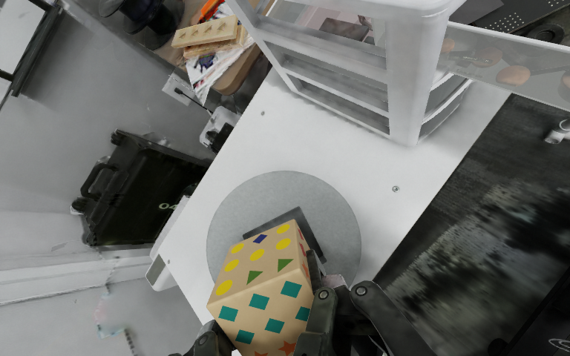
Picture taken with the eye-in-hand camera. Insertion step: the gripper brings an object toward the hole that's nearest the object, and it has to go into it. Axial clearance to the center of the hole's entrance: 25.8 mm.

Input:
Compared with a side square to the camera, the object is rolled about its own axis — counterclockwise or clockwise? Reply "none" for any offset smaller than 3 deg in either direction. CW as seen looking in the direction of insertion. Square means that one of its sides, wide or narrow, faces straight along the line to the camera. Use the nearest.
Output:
Counterclockwise

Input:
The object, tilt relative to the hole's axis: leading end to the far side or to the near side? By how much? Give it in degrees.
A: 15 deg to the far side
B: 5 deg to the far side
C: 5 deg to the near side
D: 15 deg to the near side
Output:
D

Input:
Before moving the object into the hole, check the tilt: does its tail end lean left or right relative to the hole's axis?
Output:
Left

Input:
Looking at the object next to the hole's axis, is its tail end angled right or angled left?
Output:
Left

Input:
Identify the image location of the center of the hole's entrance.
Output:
(285, 248)

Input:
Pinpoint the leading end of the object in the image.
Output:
(277, 259)

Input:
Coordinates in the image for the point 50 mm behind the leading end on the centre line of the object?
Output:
(275, 313)

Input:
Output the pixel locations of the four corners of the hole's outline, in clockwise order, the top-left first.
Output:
(241, 235), (299, 205), (327, 261), (271, 291)

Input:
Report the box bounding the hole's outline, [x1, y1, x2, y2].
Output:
[241, 205, 327, 291]

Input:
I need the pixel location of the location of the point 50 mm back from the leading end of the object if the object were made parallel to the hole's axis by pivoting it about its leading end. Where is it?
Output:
(278, 294)

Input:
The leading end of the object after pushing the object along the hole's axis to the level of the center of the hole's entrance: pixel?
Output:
(277, 248)

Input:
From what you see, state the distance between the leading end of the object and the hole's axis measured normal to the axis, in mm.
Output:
7.7 mm
